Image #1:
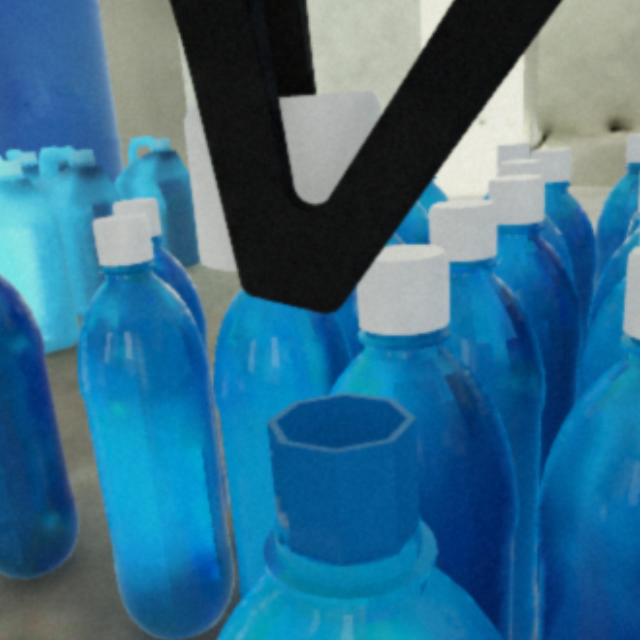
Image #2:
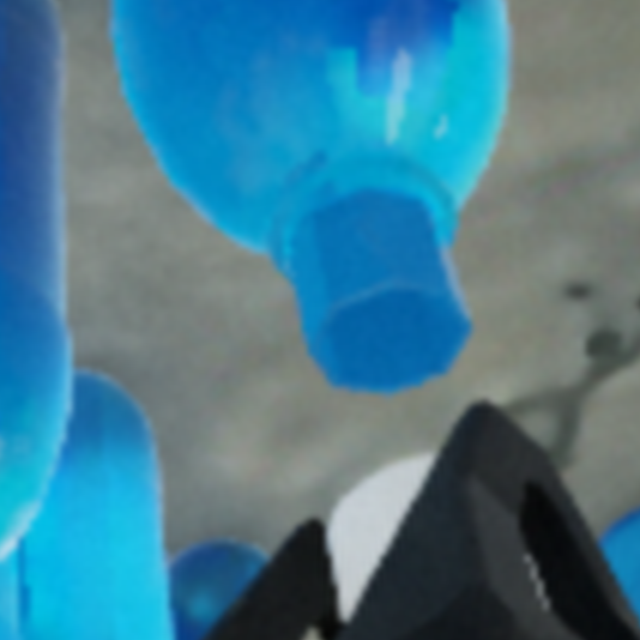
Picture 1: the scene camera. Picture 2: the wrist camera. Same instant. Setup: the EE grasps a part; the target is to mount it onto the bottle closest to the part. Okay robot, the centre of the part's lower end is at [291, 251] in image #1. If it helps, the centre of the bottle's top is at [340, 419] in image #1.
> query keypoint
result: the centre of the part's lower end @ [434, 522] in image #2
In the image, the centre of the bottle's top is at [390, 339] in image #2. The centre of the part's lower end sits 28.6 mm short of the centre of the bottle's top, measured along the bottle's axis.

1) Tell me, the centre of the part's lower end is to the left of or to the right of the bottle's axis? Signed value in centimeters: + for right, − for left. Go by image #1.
-0.60

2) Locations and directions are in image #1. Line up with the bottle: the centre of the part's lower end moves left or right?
right

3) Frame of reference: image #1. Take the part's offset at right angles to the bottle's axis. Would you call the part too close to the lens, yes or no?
No

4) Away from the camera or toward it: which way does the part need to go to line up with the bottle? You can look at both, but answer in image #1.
toward
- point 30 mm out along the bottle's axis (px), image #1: [328, 246]
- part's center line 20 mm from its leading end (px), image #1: [282, 125]
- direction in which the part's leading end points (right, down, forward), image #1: [0.08, 0.94, 0.33]
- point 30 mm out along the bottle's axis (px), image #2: [429, 496]
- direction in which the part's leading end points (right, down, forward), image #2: [-0.14, -0.79, 0.59]
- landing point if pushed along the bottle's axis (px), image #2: [398, 375]
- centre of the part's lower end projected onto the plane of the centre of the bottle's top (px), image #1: [305, 409]
